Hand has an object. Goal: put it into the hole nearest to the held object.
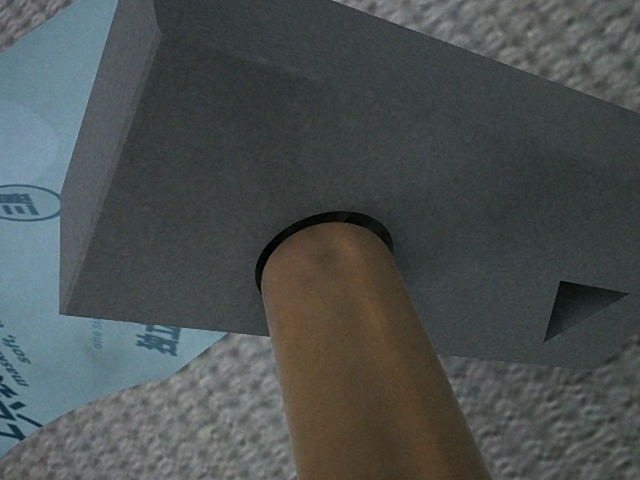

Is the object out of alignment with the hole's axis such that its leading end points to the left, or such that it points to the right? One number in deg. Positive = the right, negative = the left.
+1
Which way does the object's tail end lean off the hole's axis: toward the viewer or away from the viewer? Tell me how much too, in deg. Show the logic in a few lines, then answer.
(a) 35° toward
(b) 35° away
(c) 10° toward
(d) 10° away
If it were straight, the object would be seen about 49° from end-on
It's seen about 39° from end-on
Its tail end leans 49 - 39 = 10° toward the viewer, so its leading end points away from the viewer
So: c
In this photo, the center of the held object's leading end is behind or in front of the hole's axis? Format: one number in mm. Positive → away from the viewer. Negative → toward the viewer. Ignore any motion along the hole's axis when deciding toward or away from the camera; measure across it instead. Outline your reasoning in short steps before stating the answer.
Leading end at [326, 274], hole at [325, 265]
Gap along the axis ≈ 2.9 mm
Pushed straight in, it lands at [323, 265]
Its miss has a component of 0.3 px toward the viewer
Scale that way ≈ 3.03 px/mm
Offset = 0.3 / 3.03 = 0.1 mm
So: -0.1
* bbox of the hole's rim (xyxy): [255, 211, 393, 312]
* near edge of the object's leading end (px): [308, 223]
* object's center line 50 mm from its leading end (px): [386, 463]
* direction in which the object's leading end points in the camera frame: [-0.18, -0.56, 0.81]
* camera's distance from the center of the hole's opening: 15.4 cm
